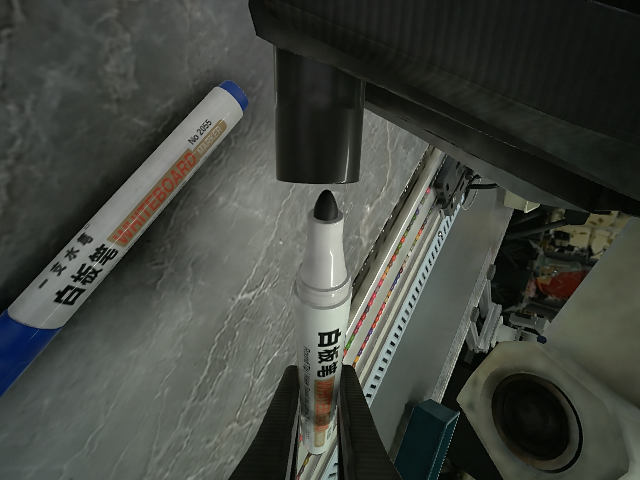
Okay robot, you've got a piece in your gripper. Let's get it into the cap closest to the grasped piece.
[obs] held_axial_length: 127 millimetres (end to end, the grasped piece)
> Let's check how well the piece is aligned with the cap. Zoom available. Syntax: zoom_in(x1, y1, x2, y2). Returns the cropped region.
zoom_in(220, 120, 440, 340)
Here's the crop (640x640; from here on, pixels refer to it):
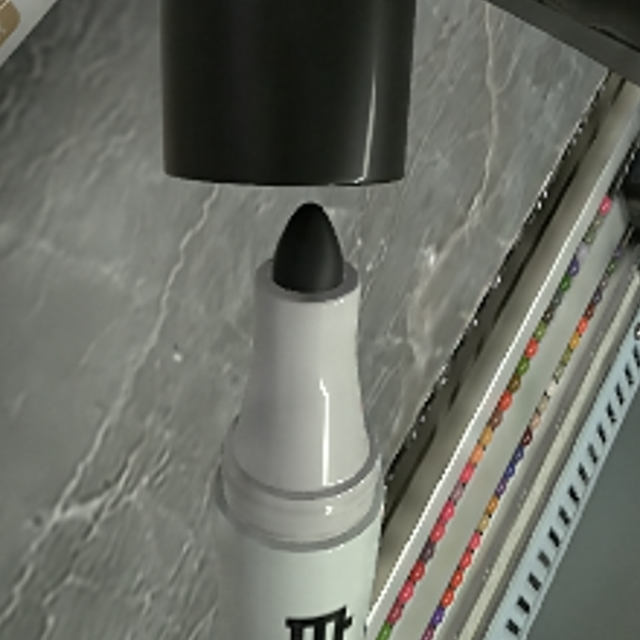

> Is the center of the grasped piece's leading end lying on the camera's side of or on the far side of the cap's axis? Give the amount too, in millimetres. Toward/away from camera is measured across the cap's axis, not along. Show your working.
Leading end at (310, 203), cap at (284, 174)
Gap along the axis ≈ 1.6 mm
Pushed straight in, it lands at (311, 175)
Its miss has a component of 0.2 px away from the camera
Scale that way ≈ 1.49 px/mm
Offset = 0.2 / 1.49 = 0.1 mm
=> far side, 0.1 mm

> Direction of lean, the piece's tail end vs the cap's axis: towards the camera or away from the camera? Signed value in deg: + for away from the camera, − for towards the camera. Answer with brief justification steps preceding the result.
Leading end at (310, 203)
30 mm back along its center line: (296, 534)
If it were straight, that would be at (298, 616)
The difference has a component of 67.4 px away from the camera
At about 7.83 px/mm, that's 67.4 / 7.83 = 8.6 mm
Its tail end leans asin(8.6 / 30) = 17° that way, so its leading end points towards the camera
=> +17
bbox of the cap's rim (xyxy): [180, 166, 389, 185]
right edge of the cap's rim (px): (388, 177)
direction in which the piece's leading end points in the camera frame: [0.02, -0.82, -0.58]
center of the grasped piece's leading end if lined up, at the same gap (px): (284, 203)
